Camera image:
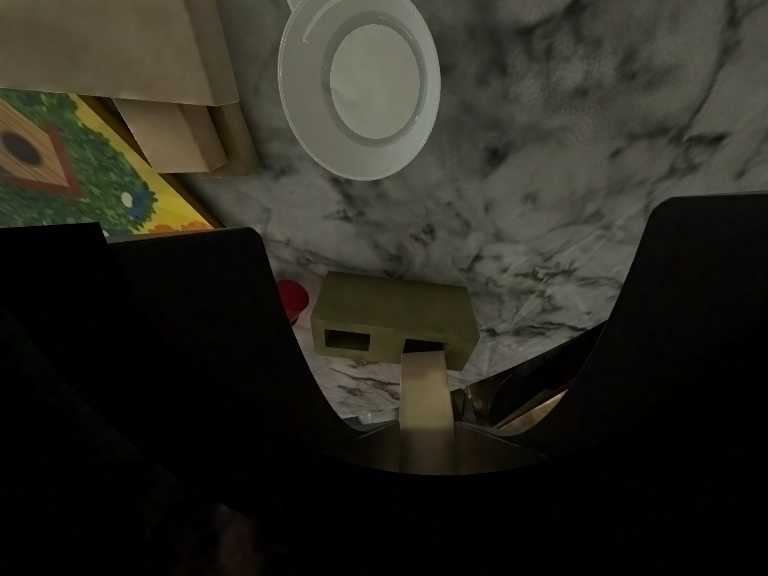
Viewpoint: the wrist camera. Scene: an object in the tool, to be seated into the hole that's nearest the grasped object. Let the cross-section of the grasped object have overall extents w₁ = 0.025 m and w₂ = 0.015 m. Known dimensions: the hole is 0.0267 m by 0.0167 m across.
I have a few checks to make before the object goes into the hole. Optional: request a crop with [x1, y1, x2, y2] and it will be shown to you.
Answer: [340, 290, 570, 520]
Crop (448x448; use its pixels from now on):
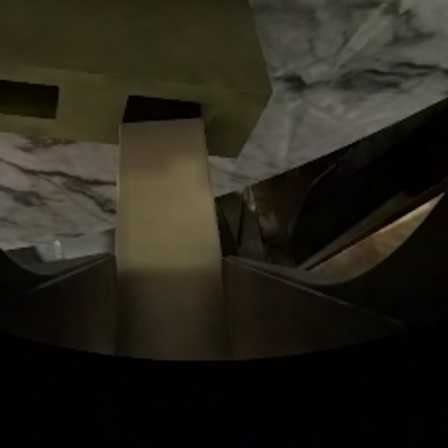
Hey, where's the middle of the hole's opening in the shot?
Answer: (167, 116)
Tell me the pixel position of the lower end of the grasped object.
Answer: (162, 136)
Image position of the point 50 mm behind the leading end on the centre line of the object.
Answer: (172, 309)
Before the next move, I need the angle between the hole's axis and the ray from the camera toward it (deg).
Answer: 54°
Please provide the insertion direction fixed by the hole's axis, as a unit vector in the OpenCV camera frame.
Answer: [0.07, -0.65, 0.76]
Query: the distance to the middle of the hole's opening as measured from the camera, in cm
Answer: 16.0 cm
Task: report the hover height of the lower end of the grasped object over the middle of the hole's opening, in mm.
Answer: 2.5 mm
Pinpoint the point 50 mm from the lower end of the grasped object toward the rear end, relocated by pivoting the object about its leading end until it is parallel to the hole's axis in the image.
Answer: (173, 319)
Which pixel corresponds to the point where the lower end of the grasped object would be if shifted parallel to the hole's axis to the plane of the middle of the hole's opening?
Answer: (162, 129)
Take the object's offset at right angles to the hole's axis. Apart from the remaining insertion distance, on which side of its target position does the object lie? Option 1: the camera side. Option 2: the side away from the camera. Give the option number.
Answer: 2
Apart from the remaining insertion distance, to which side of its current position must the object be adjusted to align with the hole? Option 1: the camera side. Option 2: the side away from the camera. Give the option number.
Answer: 1
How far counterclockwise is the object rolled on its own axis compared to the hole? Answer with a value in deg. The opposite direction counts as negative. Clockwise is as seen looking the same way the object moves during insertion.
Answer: 17
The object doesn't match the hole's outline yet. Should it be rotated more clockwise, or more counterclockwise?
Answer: It should be rotated more clockwise.
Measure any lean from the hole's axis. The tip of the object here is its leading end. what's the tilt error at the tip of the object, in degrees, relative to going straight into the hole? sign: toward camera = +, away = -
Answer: -6°
